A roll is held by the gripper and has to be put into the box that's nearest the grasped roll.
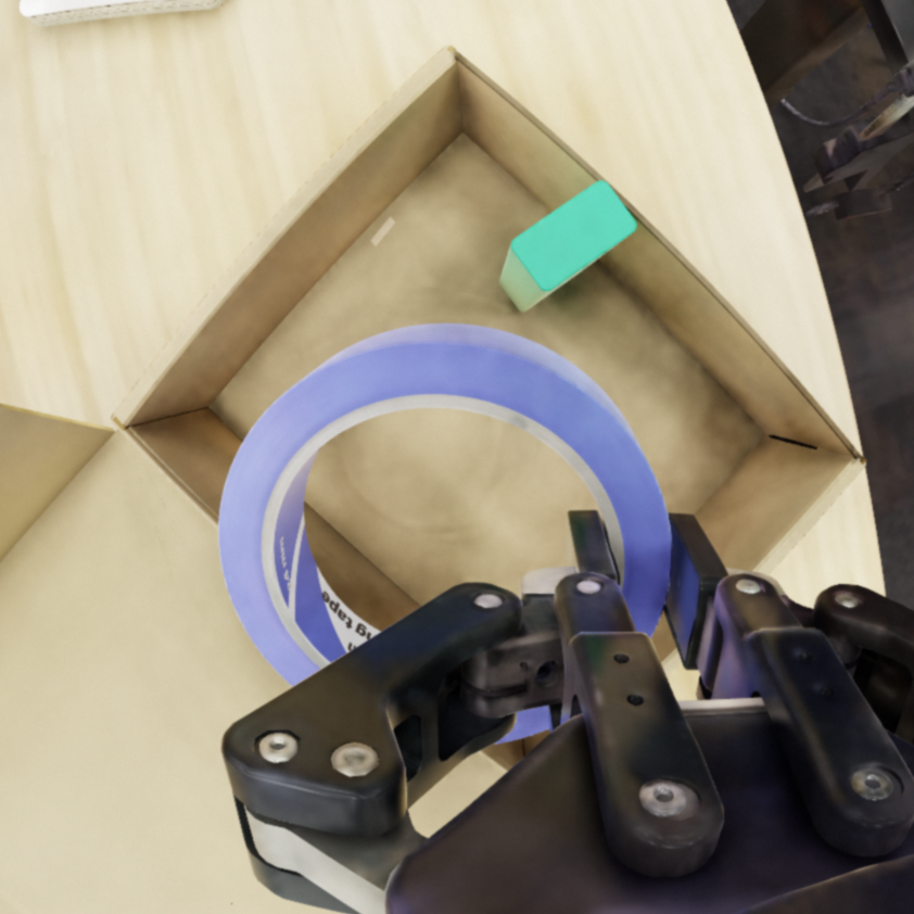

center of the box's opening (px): (493, 442)
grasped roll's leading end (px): (449, 527)
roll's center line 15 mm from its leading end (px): (444, 554)
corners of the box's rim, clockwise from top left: (459, 55), (856, 453), (526, 785), (121, 428)
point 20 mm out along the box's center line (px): (494, 453)
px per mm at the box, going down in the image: 3.7
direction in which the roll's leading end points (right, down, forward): [0.00, -0.29, 0.96]
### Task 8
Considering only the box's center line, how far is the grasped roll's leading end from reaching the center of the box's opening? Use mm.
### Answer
Can't tell exactly when looking along the axis: about 6 to 26 mm. A side view would help.
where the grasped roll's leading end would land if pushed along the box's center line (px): (452, 512)
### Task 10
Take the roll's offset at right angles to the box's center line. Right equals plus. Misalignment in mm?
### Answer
-11.4 mm
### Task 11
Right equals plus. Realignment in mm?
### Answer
11.4 mm
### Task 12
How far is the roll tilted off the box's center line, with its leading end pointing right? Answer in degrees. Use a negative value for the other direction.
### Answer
3
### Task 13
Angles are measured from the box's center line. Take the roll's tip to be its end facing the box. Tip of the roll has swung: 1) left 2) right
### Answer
2
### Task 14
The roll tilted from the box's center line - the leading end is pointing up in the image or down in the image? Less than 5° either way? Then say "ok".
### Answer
up
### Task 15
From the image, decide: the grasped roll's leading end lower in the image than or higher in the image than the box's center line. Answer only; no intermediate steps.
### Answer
lower
